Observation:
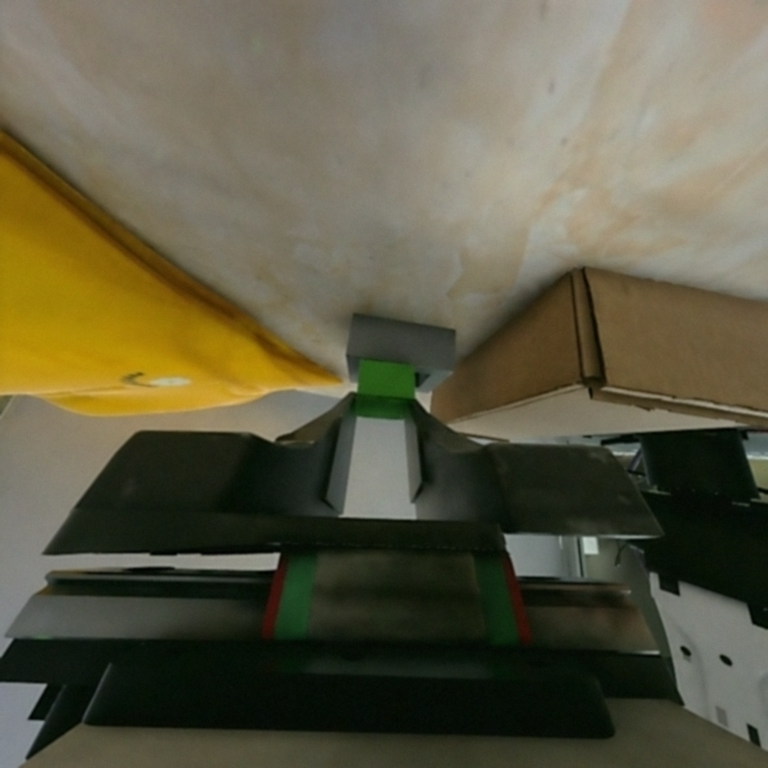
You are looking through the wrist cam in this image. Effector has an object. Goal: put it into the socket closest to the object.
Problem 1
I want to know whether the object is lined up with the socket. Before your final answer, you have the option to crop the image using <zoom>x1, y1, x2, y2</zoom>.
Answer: <zoom>280, 290, 470, 480</zoom>
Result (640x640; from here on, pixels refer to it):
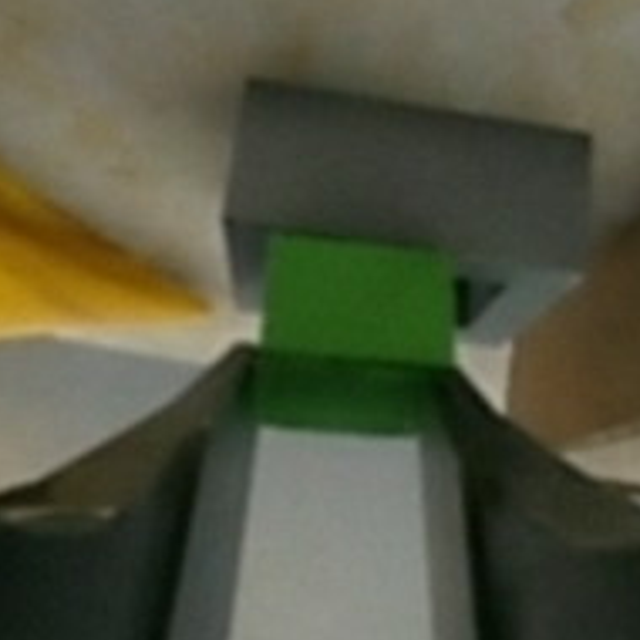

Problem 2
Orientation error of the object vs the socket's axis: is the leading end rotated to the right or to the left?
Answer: Left

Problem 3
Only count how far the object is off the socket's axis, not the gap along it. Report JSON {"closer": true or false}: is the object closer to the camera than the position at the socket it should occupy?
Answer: {"closer": true}

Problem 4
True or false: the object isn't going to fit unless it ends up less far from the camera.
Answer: False

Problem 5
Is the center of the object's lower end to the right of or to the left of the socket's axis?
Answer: Left

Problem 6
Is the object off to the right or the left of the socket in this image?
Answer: The left

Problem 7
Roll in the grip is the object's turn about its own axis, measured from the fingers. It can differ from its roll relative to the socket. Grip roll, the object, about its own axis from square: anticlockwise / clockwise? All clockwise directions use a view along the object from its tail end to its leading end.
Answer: Clockwise

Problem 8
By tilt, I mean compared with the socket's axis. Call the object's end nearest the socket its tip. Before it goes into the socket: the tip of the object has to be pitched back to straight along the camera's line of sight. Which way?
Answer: Toward the lens

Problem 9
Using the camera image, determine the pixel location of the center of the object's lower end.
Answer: (348, 292)

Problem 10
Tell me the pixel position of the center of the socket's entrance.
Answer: (408, 298)

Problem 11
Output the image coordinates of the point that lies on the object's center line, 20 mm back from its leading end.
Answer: (345, 387)

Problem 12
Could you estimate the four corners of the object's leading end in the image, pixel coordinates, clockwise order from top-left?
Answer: (270, 233), (451, 253), (411, 340), (260, 325)

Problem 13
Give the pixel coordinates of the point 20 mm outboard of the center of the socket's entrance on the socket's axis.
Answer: (399, 390)

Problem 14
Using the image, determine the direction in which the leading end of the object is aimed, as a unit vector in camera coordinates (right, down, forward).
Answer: [0.02, -0.86, 0.52]

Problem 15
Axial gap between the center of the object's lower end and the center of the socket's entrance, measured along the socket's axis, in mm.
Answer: 5.9 mm

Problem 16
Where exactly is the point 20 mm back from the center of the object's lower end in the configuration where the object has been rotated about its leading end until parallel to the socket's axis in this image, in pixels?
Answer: (335, 395)

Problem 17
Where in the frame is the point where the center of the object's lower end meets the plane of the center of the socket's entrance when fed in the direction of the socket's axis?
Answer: (352, 263)

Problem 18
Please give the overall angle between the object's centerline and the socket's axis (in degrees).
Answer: 15.1 deg
